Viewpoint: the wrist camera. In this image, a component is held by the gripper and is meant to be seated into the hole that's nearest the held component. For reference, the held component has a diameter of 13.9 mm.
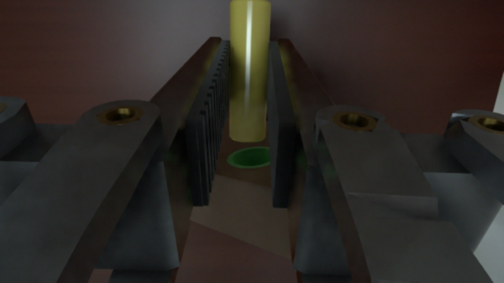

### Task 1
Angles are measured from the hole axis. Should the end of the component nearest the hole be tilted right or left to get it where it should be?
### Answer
right

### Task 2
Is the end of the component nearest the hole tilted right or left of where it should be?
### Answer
left

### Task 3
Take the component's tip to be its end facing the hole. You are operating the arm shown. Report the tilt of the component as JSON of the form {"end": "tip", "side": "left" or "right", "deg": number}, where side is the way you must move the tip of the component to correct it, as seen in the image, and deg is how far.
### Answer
{"end": "tip", "side": "right", "deg": 7.7}

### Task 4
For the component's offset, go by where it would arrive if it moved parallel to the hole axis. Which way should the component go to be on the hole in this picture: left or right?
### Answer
right

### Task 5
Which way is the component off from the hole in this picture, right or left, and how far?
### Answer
Left, 2 mm

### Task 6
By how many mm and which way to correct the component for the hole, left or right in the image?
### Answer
2 mm right
